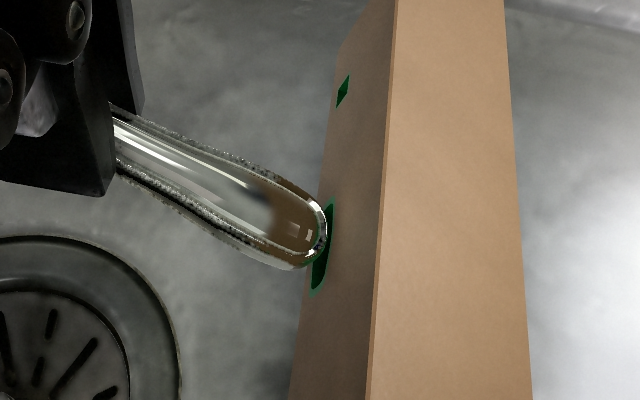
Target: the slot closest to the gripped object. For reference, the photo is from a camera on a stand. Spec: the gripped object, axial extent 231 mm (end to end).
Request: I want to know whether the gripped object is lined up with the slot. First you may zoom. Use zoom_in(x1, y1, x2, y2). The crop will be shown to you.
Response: zoom_in(70, 10, 410, 350)
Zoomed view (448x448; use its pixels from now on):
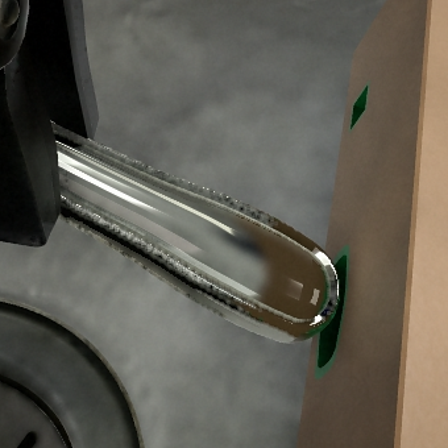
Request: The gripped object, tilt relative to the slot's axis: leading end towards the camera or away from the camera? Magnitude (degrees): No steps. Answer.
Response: away, 10°
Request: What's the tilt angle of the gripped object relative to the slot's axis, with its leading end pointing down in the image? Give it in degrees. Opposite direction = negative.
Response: 9
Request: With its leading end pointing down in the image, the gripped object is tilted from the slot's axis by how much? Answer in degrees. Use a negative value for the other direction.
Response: 9
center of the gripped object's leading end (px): (330,307)
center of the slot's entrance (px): (332,309)
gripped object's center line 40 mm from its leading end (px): (131,205)
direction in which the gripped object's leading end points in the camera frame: [0.80, 0.44, 0.42]
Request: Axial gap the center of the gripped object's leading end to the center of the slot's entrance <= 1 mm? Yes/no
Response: yes
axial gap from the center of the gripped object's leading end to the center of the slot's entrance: 0.6 mm
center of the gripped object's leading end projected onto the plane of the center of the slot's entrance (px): (333,308)
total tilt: 13°
